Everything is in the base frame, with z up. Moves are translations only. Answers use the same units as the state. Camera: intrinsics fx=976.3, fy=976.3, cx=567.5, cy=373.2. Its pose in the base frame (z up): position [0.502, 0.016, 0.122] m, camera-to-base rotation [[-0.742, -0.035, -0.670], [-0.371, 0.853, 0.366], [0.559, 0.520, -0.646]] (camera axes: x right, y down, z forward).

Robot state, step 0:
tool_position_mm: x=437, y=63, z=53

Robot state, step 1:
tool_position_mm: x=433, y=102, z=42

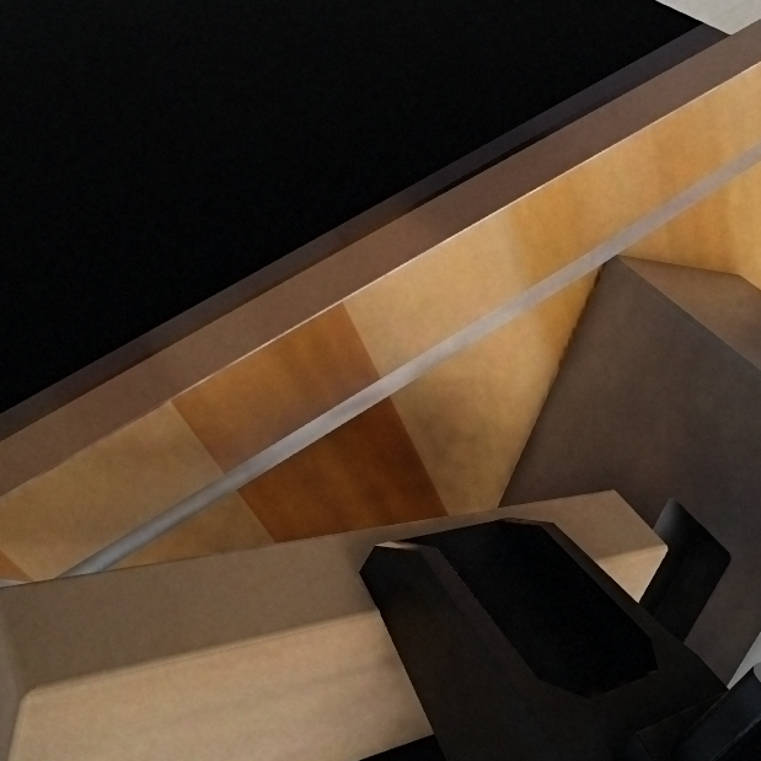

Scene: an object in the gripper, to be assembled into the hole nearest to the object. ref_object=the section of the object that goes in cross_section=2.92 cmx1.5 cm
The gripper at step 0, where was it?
x=437, y=63, z=53
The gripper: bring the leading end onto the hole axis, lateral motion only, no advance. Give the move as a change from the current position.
x=0, y=0, z=4
